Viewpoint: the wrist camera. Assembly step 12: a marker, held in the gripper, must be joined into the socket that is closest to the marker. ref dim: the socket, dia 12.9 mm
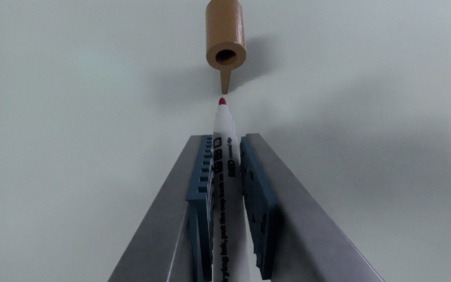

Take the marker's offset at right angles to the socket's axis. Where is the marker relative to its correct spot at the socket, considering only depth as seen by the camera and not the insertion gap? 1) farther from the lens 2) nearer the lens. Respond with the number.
1

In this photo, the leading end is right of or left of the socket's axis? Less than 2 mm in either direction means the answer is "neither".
left

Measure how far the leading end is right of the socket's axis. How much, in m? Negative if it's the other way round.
-0.0036

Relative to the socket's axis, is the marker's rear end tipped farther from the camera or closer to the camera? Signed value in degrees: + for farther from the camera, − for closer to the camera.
-16

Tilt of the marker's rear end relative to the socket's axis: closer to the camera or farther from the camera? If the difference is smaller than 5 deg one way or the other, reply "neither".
closer
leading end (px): x=222, y=98
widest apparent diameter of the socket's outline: 22 px
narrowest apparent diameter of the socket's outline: 16 px
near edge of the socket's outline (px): x=226, y=49
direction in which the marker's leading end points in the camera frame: [-0.05, -0.86, 0.51]
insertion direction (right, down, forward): [-0.04, -0.97, 0.25]
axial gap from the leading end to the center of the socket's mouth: 0.0244 m
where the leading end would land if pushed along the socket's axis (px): x=220, y=61
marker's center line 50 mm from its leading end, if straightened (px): x=226, y=189
